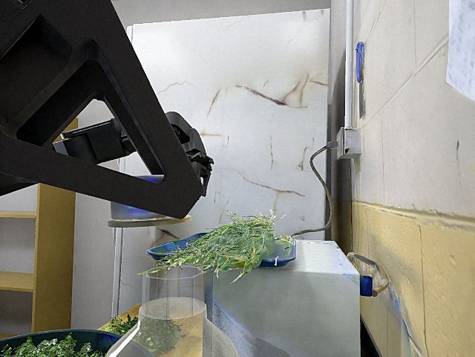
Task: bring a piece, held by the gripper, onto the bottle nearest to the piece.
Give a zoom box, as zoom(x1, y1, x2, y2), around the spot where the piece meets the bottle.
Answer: zoom(30, 130, 230, 330)
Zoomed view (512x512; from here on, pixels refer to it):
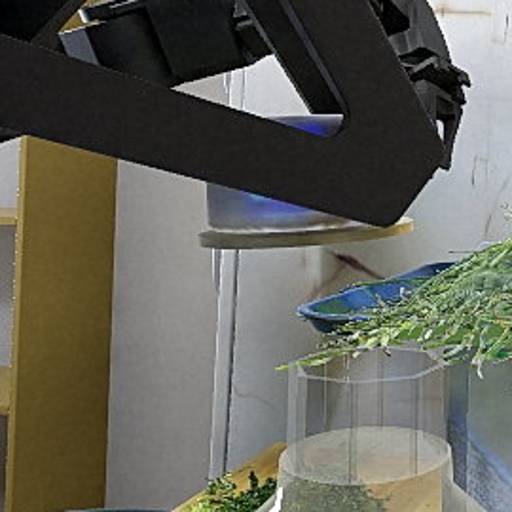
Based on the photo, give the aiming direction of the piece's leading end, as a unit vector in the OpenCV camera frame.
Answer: [0.05, 1.00, -0.03]
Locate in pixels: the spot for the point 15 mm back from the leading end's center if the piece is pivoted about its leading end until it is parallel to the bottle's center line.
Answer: (311, 140)
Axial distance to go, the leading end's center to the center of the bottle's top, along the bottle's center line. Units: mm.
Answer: 21 mm
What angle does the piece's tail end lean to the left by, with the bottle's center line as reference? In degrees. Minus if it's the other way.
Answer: 4
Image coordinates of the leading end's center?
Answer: (309, 235)
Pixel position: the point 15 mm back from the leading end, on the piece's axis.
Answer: (305, 140)
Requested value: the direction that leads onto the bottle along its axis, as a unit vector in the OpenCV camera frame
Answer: [-0.01, 1.00, -0.05]
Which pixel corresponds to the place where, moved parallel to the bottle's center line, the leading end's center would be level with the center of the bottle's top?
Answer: (306, 367)
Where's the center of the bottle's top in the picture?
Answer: (368, 362)
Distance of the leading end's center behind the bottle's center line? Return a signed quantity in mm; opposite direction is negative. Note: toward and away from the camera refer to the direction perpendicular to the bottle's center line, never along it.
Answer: -2
